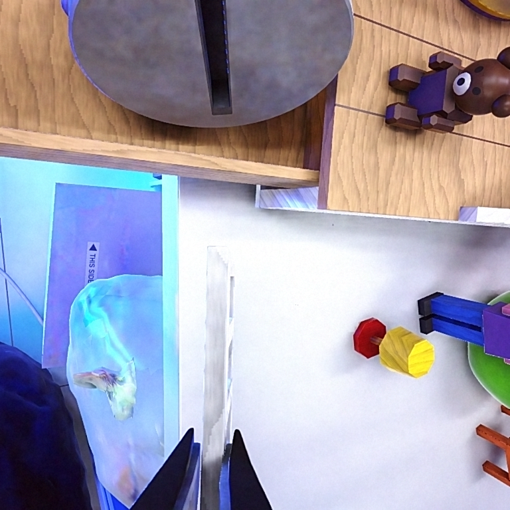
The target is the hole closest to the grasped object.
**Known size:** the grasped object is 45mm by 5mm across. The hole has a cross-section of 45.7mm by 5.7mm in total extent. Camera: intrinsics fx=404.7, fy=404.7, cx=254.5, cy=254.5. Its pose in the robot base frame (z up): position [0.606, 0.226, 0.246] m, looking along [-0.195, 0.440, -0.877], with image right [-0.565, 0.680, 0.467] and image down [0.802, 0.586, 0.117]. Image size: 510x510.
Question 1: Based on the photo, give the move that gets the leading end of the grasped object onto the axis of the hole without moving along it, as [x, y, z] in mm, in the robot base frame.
[-1.0, -7.2, 14.9]
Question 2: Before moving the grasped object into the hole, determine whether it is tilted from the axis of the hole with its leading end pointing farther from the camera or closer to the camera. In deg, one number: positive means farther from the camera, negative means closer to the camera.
-6
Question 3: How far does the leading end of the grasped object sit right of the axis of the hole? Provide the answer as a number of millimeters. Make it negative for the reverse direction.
-1.8
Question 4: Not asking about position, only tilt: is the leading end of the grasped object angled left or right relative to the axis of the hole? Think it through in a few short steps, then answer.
Leading end at [223, 253]
50 mm back along its center line: [219, 432]
If it were straight, that would be at [236, 438]
The difference has a component of 17.1 px left
At about 3.7 px/mm, that's 17.1 / 3.7 = 4.6 mm
Its tail end leans asin(4.6 / 50) = 5° that way, so its leading end points right
=> Right
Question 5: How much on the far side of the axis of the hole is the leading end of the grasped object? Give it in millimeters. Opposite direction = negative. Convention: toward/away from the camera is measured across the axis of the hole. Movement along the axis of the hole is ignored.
+16.5
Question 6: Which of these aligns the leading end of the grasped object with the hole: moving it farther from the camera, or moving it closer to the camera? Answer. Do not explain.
Closer
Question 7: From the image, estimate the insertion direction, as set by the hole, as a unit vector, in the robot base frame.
[-0.78, -0.55, -0.31]
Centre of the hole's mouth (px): [216, 61]
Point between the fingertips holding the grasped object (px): [215, 441]
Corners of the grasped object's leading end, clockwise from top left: [206, 245], [228, 245], [235, 259], [220, 259]
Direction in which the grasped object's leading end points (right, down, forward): [0.02, -1.00, 0.08]
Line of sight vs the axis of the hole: 54 deg
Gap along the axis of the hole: 50.0 mm
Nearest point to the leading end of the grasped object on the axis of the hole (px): [229, 240]
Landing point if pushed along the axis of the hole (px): [213, 96]
